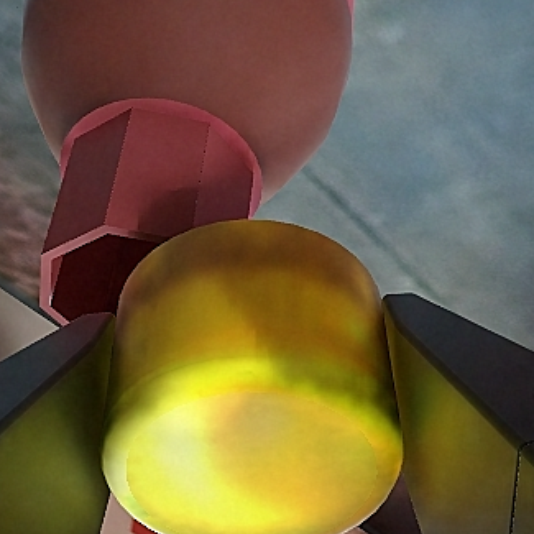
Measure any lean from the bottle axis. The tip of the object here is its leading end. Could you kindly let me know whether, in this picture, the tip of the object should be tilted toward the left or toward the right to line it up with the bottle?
The tip should be tilted toward the right.

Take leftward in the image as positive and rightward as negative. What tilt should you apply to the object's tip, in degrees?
-4.0°

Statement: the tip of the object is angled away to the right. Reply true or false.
false

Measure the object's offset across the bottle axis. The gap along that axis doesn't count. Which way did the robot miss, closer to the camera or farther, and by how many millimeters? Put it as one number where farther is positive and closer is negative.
-6.4 mm

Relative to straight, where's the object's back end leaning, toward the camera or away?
It's leaning toward the camera.

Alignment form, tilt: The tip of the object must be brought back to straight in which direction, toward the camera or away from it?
The tip must be brought back 8.0° toward the camera.

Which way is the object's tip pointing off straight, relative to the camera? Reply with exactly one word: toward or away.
away

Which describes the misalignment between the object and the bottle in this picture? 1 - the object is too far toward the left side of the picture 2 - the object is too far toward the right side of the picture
2
